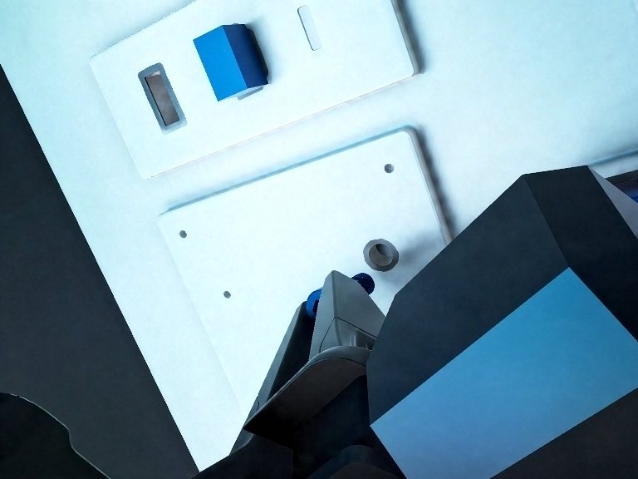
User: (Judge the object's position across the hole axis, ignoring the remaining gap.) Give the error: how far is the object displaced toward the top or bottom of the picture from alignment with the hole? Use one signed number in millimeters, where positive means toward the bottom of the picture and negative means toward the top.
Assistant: +6.9 mm
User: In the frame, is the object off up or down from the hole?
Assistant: down
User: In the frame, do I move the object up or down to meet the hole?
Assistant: up
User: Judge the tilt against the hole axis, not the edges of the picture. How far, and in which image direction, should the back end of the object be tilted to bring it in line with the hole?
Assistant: 12° to the right
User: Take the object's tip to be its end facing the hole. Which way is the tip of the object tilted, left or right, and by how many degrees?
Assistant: Right, 12 degrees
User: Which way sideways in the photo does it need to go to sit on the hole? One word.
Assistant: right
